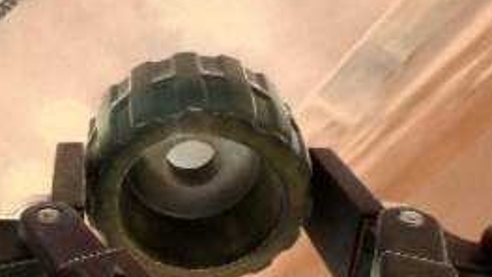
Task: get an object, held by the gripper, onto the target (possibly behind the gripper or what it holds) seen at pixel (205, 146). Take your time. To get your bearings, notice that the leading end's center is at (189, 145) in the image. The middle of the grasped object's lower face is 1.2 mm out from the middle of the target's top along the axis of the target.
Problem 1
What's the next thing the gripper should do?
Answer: Move the object 4.7 mm to the right and 1.7 mm further from the camera. Then slide it straight on.

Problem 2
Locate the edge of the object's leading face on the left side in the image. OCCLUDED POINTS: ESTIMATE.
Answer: (88, 158)

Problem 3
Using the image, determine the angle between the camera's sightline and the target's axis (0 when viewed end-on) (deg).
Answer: 33

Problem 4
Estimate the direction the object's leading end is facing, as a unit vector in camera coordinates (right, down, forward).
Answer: [0.05, -0.48, 0.88]

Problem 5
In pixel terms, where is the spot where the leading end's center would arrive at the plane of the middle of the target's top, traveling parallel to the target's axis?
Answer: (189, 143)

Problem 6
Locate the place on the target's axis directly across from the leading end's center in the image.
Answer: (205, 148)
